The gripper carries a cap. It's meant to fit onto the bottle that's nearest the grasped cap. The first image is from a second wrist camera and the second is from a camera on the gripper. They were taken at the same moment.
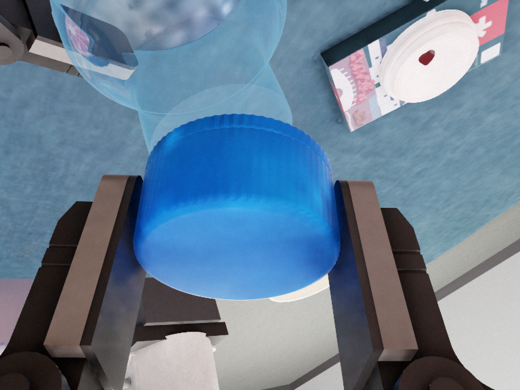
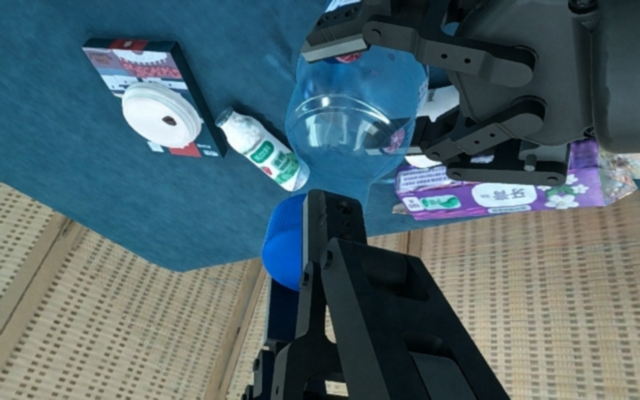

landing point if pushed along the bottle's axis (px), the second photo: (320,209)
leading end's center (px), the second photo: (315,228)

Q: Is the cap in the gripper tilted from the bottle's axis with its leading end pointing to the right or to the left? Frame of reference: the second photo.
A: left

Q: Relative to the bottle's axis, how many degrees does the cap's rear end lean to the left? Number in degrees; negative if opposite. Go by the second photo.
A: -5

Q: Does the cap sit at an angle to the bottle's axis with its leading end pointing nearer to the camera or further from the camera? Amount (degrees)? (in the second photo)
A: 17° further
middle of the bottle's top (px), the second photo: (326,210)
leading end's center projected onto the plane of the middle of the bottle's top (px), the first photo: (227,147)
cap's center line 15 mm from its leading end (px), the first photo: (238,238)
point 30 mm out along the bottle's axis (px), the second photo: (310,272)
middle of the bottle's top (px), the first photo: (223,141)
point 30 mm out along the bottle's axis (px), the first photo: (265,253)
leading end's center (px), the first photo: (239,180)
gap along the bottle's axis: 10.0 mm

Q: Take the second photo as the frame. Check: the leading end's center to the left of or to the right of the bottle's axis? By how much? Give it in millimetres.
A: 2.4 mm left

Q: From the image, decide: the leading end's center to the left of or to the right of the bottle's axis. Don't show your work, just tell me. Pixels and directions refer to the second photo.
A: left
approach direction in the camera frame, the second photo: [0.22, -0.82, 0.53]
